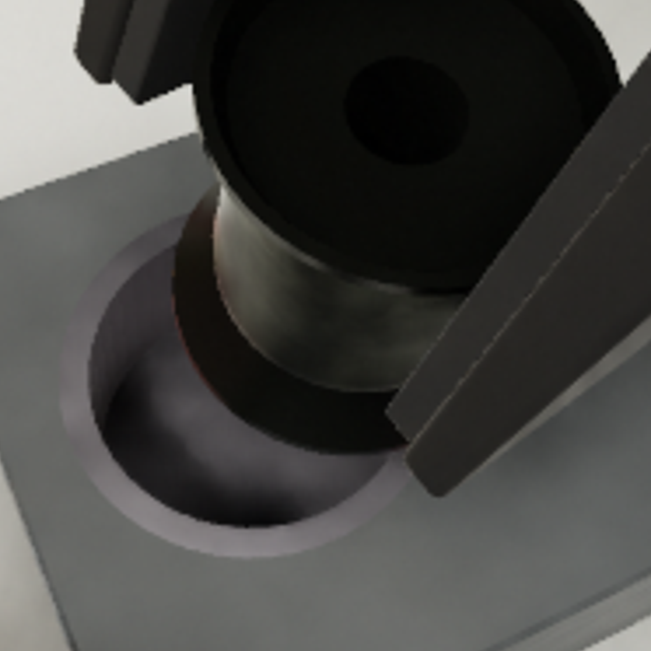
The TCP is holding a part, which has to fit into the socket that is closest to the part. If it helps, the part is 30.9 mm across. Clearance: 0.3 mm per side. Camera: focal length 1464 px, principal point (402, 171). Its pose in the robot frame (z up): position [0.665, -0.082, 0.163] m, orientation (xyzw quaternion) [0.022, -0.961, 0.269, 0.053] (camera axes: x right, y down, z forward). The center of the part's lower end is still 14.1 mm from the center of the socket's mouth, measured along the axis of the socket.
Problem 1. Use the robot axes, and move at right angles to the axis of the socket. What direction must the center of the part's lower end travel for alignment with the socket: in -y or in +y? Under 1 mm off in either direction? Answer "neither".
+y
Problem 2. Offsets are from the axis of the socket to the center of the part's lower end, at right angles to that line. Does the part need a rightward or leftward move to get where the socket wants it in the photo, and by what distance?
Leftward, 7.6 mm
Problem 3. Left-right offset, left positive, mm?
-7.6 mm
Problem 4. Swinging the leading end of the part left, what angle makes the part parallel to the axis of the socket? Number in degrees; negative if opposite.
-4
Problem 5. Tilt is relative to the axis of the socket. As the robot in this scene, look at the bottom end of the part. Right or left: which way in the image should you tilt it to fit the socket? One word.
right
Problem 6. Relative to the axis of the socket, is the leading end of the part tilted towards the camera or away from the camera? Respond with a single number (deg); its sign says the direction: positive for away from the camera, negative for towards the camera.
1
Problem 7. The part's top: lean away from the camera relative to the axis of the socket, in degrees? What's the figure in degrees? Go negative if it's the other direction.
-1
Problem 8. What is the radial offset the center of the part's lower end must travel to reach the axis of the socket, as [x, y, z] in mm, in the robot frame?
[7.7, 2.0, 0.0]
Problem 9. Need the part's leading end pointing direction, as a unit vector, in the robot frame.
[0.06, -0.03, -1.00]
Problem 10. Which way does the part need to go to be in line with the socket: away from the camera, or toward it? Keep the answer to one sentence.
It needs to go toward the camera.
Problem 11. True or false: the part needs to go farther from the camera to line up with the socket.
False
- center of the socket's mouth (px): (253, 368)
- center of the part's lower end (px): (345, 290)
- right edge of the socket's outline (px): (415, 387)
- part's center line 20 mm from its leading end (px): (382, 183)
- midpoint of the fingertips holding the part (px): (359, 197)
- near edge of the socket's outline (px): (231, 527)
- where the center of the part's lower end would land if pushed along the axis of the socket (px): (334, 354)
